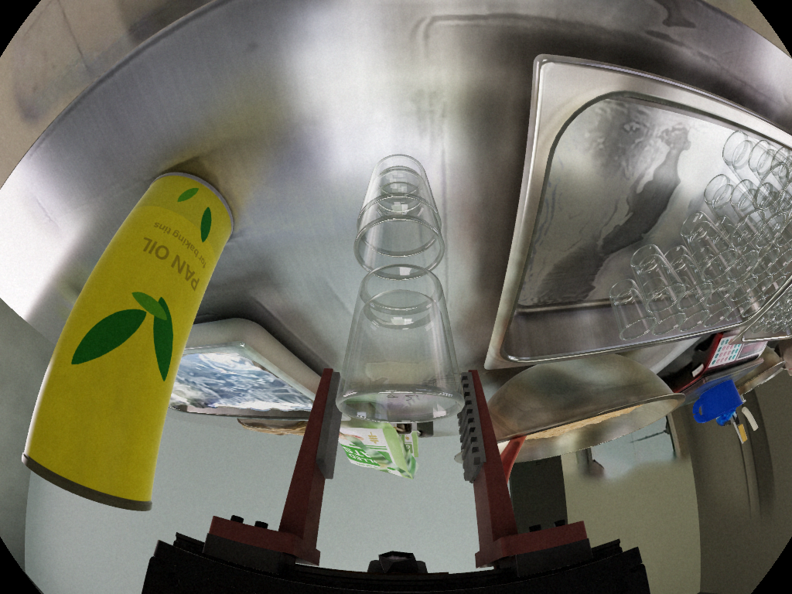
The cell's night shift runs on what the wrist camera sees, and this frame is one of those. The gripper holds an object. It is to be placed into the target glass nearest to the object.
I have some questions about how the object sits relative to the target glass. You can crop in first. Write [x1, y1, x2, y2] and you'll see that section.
[270, 140, 600, 470]
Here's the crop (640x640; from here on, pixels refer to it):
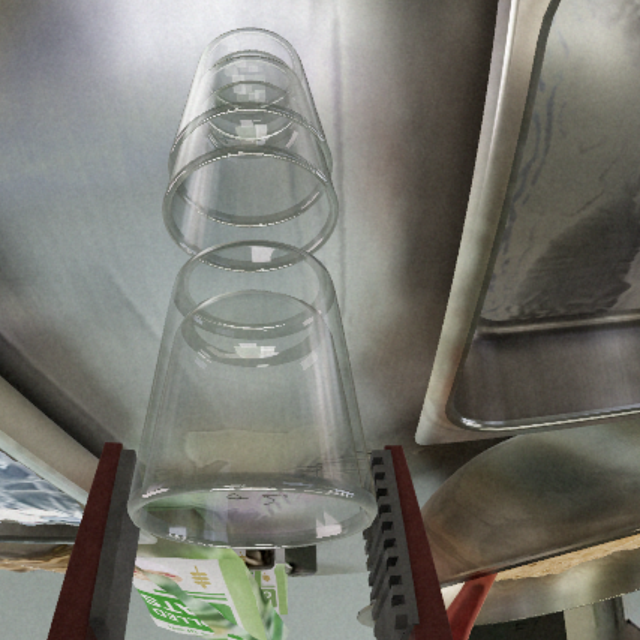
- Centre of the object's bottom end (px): (253, 287)
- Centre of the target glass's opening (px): (250, 218)
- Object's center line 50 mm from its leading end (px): (253, 478)
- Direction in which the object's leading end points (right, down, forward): [0.01, -0.82, 0.57]
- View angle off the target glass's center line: 46°
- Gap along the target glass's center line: 3.07 cm
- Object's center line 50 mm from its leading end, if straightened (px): (254, 477)
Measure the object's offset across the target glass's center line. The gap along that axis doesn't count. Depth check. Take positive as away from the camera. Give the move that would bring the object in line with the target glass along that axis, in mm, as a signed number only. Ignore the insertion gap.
+6.9
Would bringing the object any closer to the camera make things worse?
Yes
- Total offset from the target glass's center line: 0.70 cm
